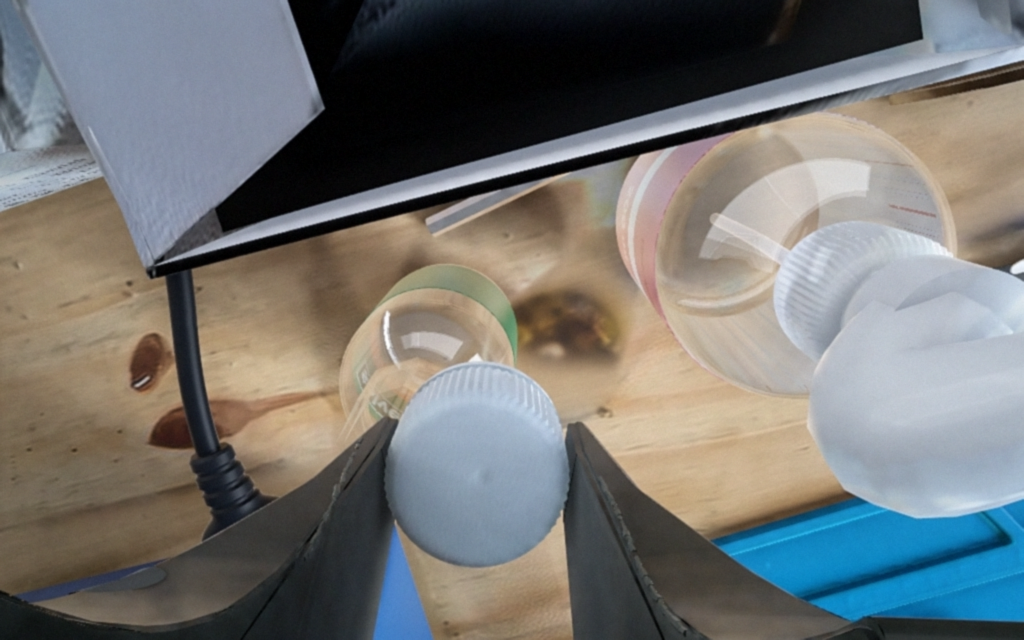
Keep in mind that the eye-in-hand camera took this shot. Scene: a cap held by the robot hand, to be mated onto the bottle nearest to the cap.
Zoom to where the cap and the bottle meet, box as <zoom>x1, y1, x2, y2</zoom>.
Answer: <zoom>240, 150, 680, 590</zoom>
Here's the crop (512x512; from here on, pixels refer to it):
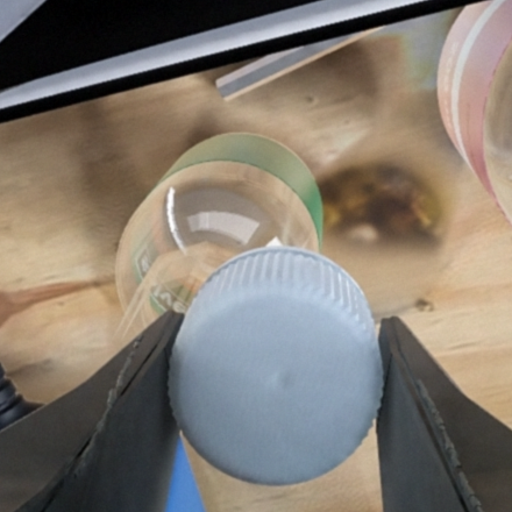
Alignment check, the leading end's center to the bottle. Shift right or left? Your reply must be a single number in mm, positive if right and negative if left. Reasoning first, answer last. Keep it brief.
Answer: Leading end at [280, 337], bottle at [186, 346]
Gap along the axis ≈ 6.8 mm
Pushed straight on, it lands at [282, 322]
Its miss has a component of 86.1 px right
Scale that way ≈ 5.7 px/mm
Offset = 86.1 / 5.7 = 15.1 mm
Final answer: -15.1
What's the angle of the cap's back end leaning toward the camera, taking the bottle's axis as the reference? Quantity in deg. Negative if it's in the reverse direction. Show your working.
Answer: Leading end at [280, 337]
20 mm back along its center line: [275, 380]
If it were straight, that would be at [272, 391]
The difference has a component of 11.1 px toward the camera
At about 6.3 px/mm, that's 11.1 / 6.3 = 1.8 mm
Its back end leans asin(1.8 / 20) = 5° that way, so its leading end points away from the camera
Final answer: 5
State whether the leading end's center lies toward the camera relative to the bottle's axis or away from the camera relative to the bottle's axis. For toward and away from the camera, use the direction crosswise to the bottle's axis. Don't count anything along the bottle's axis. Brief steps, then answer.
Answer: Leading end at [280, 337], bottle at [186, 346]
Gap along the axis ≈ 6.8 mm
Pushed straight on, it lands at [282, 322]
Its miss has a component of 46.6 px toward the camera
Scale that way ≈ 5.3 px/mm
Offset = 46.6 / 5.3 = 8.8 mm
Final answer: toward
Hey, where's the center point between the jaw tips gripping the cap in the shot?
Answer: [280, 305]
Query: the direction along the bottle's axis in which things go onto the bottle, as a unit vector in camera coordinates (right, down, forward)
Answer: [0.01, -0.24, 0.97]
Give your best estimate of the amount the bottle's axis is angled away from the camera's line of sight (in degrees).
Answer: 25 degrees
